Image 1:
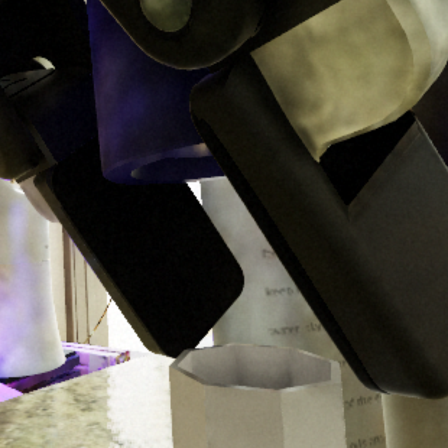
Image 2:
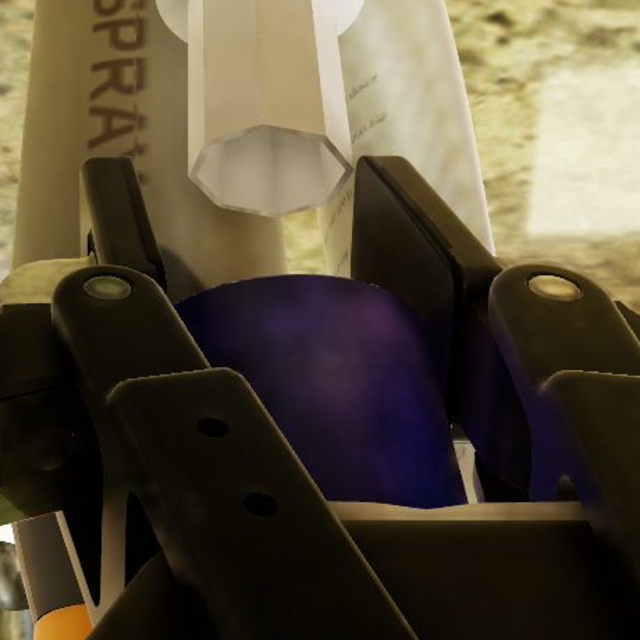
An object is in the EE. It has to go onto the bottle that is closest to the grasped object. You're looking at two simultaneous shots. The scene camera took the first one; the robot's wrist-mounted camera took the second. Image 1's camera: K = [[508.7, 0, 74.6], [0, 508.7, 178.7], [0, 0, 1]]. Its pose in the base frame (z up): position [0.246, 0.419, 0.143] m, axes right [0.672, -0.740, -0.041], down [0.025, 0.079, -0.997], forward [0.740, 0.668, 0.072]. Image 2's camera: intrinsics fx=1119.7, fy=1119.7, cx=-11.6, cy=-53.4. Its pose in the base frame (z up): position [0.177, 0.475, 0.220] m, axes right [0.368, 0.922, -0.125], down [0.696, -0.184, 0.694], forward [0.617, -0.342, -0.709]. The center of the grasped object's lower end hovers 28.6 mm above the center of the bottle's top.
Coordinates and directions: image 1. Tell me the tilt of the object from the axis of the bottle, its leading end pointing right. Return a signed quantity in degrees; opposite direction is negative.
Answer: 5
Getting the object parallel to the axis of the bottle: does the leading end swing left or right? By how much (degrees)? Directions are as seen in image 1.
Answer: Left, 5°
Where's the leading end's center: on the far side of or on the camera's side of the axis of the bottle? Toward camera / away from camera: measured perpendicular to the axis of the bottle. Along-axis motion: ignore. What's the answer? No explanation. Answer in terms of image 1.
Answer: Camera's side
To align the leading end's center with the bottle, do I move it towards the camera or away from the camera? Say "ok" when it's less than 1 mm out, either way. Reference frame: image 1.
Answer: Away
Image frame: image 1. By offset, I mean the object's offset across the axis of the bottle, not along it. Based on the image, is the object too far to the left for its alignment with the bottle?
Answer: Yes
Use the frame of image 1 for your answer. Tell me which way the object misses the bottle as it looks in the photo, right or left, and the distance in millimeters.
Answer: Left, 1.9 millimeters
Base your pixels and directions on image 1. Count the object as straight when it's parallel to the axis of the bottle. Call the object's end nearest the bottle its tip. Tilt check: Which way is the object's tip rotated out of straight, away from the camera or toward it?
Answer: The tip is rotated 4° toward the camera.
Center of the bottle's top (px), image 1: (253, 364)
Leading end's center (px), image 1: (226, 163)
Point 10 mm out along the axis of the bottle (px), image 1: (248, 293)
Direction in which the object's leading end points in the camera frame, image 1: [0.10, 0.98, -0.16]
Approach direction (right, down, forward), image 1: [0.04, 1.00, -0.07]
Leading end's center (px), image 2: (278, 344)
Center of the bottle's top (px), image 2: (269, 173)
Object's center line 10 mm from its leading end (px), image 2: (292, 422)
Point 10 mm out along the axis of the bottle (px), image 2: (273, 232)
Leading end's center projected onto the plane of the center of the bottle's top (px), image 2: (266, 158)
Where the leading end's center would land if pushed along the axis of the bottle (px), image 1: (239, 370)
